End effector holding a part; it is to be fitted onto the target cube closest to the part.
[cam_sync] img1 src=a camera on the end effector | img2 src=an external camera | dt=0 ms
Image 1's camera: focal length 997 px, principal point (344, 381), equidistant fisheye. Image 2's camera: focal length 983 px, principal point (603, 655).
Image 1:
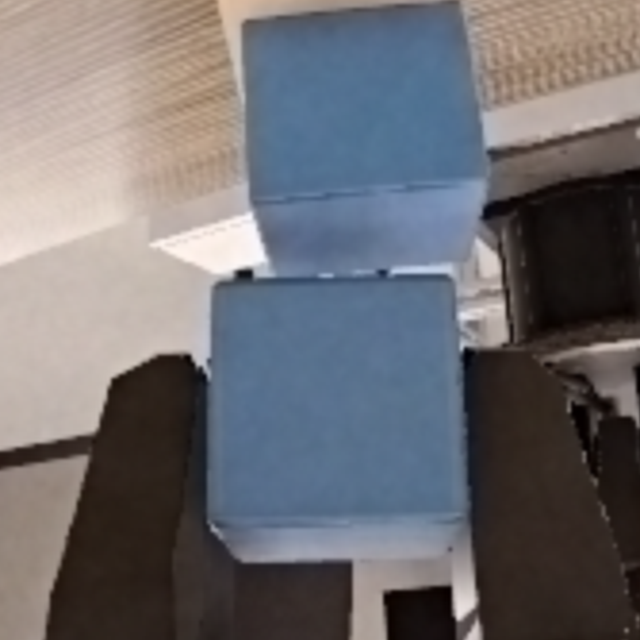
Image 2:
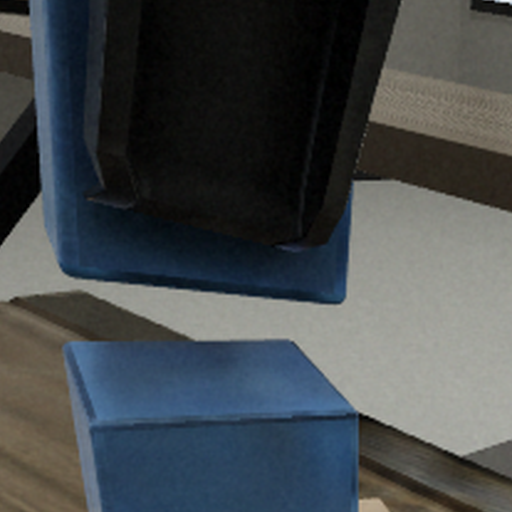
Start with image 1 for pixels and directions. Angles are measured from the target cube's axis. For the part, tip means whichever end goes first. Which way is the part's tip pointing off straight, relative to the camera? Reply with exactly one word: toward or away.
away
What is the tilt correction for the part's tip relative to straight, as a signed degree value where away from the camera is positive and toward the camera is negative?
-5°
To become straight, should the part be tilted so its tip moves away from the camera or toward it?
It should be tilted so its tip moves toward the camera.
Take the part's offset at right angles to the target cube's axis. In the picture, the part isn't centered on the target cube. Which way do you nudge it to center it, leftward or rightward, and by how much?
Rightward, 5.7 mm
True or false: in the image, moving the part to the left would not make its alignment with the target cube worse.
False
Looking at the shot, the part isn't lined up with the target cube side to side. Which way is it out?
Left
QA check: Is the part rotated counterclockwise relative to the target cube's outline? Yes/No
No
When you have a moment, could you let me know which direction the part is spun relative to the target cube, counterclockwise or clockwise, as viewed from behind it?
Clockwise
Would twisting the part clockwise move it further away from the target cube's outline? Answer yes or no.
Yes
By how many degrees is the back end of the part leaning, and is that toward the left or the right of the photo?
3°, toward the left.
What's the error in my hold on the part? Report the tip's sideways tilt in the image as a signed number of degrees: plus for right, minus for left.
3°
